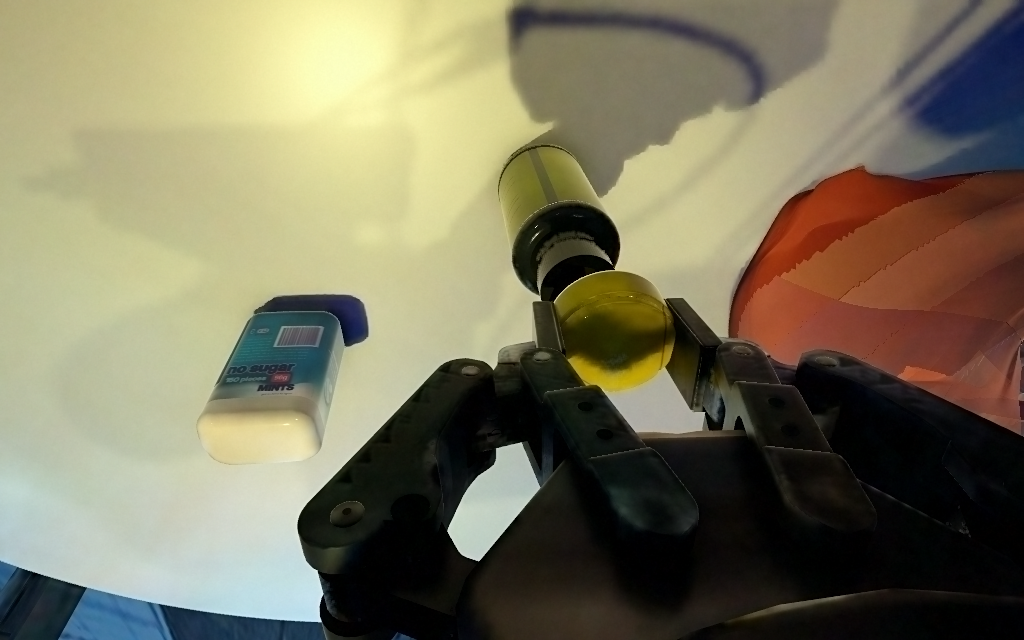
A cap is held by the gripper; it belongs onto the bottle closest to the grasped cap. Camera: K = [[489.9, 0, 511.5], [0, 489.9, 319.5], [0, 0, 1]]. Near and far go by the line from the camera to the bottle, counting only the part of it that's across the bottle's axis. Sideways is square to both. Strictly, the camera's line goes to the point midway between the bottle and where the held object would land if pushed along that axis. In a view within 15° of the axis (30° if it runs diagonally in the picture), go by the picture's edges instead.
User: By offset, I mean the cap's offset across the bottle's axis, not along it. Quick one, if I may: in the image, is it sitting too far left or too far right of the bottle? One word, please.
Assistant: right
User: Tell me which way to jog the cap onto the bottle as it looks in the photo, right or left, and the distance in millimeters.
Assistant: Left, 5.1 millimeters
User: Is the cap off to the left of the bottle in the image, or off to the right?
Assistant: It's off to the right.
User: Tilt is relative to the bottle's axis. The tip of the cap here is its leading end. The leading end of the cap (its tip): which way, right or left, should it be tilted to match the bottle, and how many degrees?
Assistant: Left, 4°
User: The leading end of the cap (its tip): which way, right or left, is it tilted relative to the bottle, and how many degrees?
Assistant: Right, 4°
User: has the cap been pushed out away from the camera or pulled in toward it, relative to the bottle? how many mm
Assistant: pulled in toward the camera, 9.0 mm
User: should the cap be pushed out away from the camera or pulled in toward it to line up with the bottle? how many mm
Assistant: pushed out away from the camera, 9.0 mm
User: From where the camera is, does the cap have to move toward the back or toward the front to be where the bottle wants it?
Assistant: back
